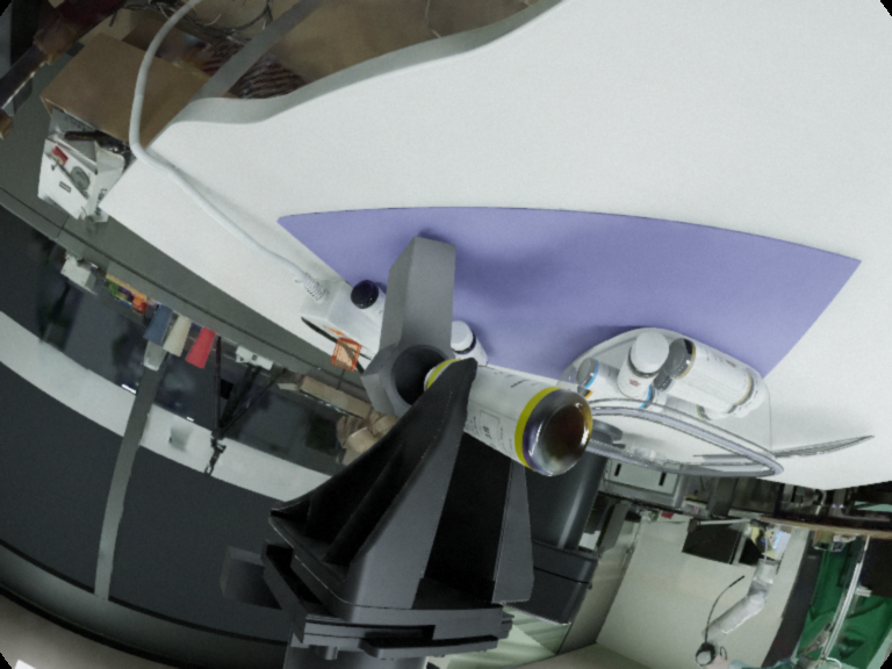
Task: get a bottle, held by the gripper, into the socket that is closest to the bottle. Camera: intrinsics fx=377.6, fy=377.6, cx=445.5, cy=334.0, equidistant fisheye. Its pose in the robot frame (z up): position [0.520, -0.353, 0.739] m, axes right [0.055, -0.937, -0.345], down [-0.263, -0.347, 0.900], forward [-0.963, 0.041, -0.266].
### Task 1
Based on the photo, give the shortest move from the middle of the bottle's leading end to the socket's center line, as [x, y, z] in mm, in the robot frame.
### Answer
[0.0, 0.1, -3.2]
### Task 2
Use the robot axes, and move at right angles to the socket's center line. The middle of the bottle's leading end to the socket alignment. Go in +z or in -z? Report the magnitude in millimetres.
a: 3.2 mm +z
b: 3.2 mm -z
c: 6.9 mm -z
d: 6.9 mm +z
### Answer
b
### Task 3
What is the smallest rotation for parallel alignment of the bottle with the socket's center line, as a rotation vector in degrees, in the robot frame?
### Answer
[3, 8, 12]
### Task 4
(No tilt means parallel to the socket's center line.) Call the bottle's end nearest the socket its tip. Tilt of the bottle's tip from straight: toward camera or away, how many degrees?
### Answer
Toward, 7°
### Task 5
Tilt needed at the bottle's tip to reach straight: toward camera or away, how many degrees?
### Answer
Away, 7°
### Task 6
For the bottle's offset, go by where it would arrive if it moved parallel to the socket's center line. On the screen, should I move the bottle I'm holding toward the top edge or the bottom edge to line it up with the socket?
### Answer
top
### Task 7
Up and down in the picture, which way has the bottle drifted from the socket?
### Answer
Down
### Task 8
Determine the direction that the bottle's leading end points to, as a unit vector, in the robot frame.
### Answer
[-0.85, 0.51, -0.15]
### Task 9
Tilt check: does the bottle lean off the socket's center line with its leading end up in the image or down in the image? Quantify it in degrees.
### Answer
13° up
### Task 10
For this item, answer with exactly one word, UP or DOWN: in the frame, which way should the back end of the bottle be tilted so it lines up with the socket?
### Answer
UP
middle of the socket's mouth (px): [423, 378]
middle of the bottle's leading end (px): [441, 383]
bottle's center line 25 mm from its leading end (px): [474, 397]
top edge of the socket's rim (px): [422, 348]
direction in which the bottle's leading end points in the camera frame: [-0.47, -0.09, 0.88]
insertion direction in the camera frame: [-0.36, 0.14, 0.92]
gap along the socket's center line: 27.7 mm
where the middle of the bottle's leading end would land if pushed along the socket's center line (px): [421, 384]
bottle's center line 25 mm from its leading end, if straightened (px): [466, 382]
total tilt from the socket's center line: 15°
